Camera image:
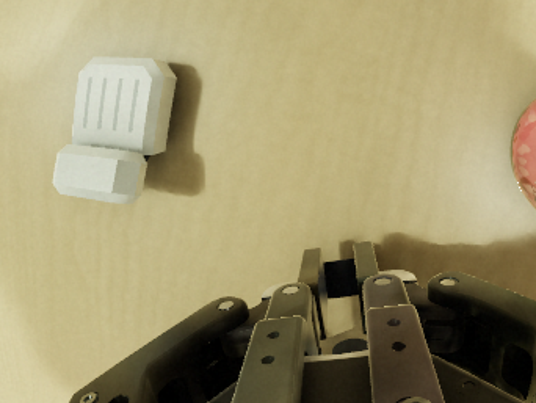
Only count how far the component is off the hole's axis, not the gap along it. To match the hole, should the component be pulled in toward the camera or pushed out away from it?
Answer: Pulled in
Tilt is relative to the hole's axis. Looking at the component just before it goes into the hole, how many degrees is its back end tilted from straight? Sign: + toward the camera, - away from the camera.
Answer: -25°
